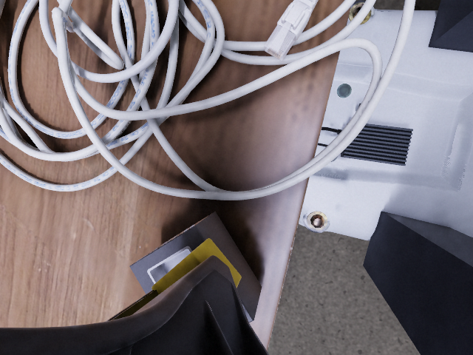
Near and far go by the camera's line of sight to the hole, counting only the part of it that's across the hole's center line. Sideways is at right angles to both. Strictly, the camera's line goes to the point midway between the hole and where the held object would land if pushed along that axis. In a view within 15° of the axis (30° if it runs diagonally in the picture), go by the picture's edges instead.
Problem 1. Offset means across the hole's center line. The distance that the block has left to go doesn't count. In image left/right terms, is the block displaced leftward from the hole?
No

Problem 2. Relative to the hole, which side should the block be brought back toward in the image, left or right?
Left

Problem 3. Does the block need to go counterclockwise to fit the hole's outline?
No

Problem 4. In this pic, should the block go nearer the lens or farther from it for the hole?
Farther

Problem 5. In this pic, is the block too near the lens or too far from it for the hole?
Too near
